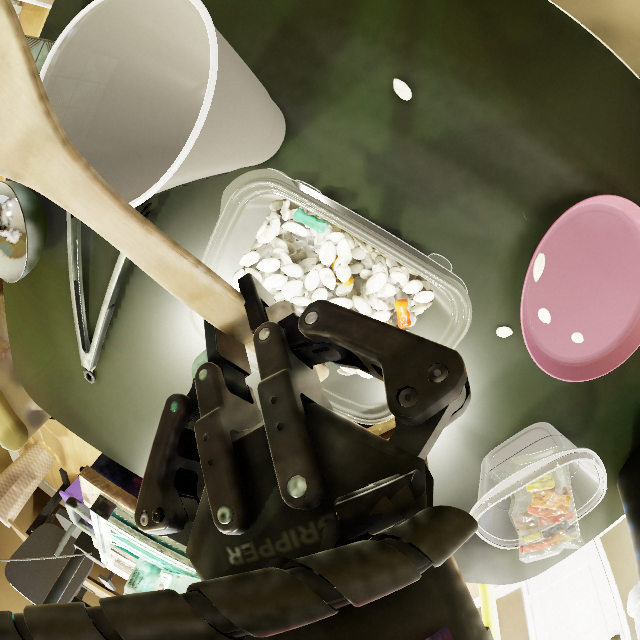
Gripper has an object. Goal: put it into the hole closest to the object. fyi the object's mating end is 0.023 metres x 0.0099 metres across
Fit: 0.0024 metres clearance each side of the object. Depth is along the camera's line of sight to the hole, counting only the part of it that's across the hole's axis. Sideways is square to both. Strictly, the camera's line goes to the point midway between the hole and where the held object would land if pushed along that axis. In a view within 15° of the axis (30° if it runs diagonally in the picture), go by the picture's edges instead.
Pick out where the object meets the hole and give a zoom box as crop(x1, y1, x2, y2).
crop(270, 330, 420, 480)
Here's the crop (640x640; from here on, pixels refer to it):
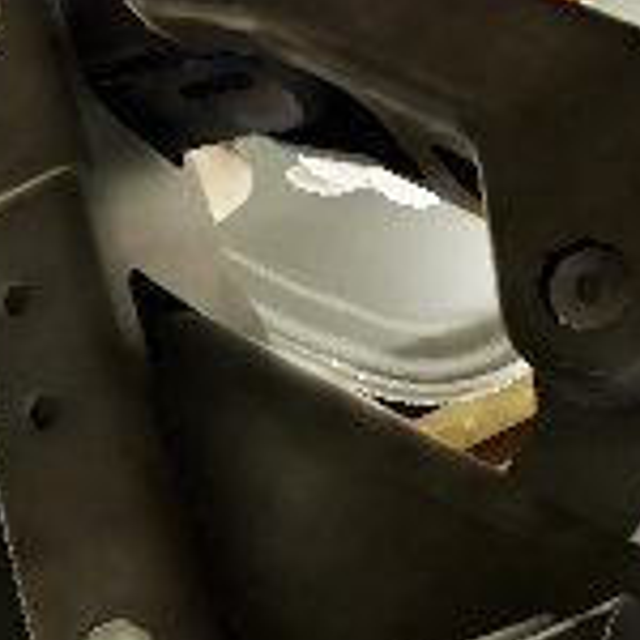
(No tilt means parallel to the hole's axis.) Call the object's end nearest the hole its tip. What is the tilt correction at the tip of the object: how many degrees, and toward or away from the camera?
23.2° toward the camera
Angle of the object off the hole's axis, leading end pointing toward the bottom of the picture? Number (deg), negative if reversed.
-3.0
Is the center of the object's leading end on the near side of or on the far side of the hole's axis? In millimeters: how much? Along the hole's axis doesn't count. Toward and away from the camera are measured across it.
Far side, 5 mm
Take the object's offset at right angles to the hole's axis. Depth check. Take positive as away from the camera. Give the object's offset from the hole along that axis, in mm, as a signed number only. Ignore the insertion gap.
+5
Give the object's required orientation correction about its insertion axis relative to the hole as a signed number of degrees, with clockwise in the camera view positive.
12.0°
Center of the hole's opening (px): [484, 440]
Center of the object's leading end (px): [205, 203]
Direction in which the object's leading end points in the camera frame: [0.34, 0.38, 0.86]
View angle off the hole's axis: 32.6°
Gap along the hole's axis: 107 mm
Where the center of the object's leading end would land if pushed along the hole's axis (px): [471, 429]
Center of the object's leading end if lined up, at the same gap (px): [220, 215]
